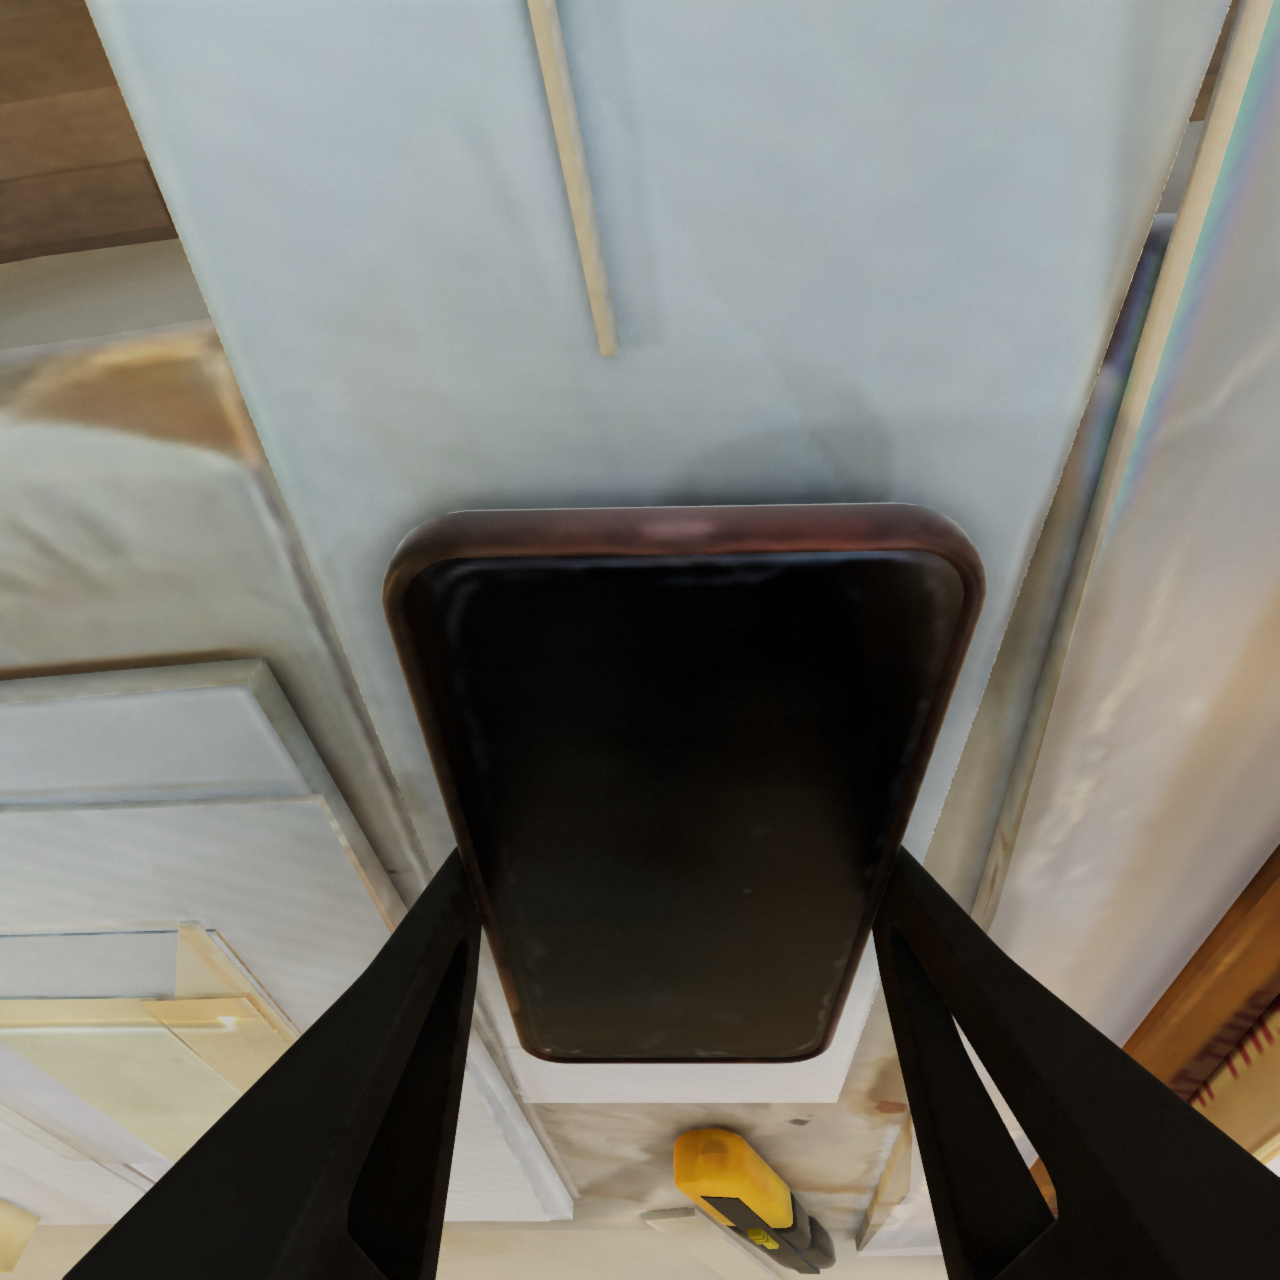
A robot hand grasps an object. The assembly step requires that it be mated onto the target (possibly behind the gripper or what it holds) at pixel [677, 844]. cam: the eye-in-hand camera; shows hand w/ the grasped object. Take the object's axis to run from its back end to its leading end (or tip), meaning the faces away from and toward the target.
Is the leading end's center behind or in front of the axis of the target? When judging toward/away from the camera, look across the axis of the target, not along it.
In front
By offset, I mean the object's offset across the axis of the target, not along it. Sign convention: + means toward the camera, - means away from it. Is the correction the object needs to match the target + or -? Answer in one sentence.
The correction is -.
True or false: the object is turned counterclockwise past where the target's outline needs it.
False
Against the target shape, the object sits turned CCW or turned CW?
CW
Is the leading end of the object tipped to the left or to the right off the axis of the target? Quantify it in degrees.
Left, 1°
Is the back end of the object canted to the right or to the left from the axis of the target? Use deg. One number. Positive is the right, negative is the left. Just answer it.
1
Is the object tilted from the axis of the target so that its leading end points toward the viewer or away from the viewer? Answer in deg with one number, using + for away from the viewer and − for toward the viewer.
-1
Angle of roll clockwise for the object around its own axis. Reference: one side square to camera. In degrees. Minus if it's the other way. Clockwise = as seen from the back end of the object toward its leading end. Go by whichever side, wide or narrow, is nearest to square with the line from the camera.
2
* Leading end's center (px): [675, 855]
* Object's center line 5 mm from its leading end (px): [676, 879]
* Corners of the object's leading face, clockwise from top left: [383, 506], [981, 495], [818, 1025], [530, 1026]
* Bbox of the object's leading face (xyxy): [383, 495, 981, 1026]
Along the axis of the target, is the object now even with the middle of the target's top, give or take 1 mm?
No
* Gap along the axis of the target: 10.1 mm
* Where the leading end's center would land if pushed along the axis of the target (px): [675, 811]
